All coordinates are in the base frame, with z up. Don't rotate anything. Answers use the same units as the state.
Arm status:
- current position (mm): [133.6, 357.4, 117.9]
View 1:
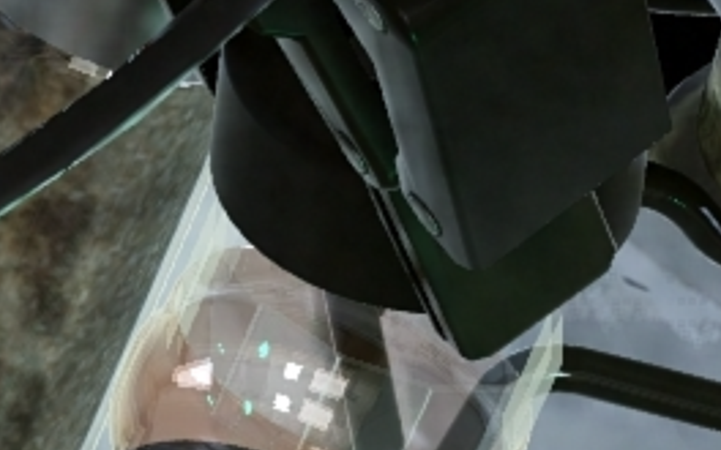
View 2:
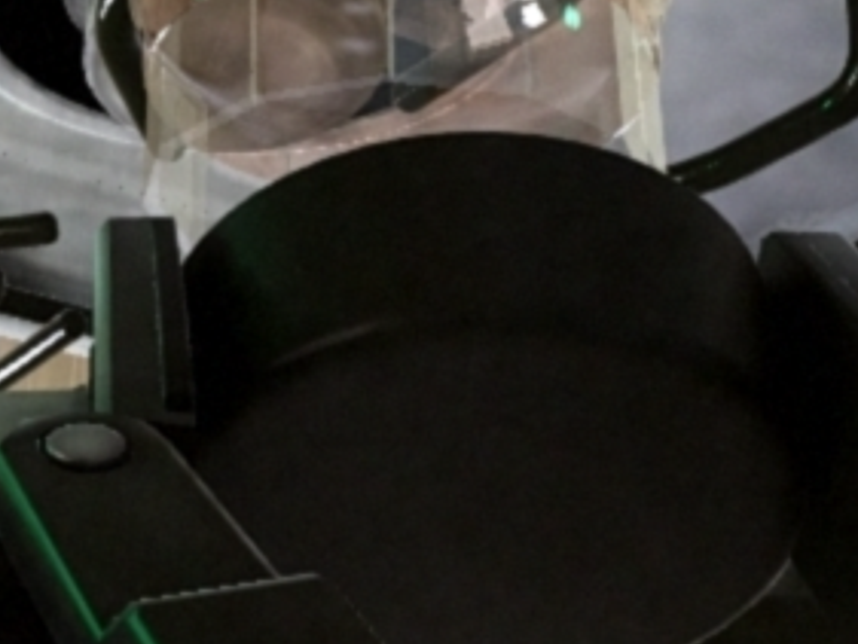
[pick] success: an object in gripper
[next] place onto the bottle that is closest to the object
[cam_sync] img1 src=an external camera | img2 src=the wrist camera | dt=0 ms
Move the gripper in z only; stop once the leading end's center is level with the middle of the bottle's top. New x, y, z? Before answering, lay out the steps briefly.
Now at [133.6, 357.4, 117.9]
Move by [0.0, 0.0, -11.3]
x: 133.6 + 0.0 = 133.6
y: 357.4 + 0.0 = 357.4
z: 117.9 - 11.3 = 106.6
Final answer: [133.6, 357.4, 106.6]

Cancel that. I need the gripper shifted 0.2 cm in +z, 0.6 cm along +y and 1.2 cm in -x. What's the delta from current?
[-12.0, 6.0, 2.0]
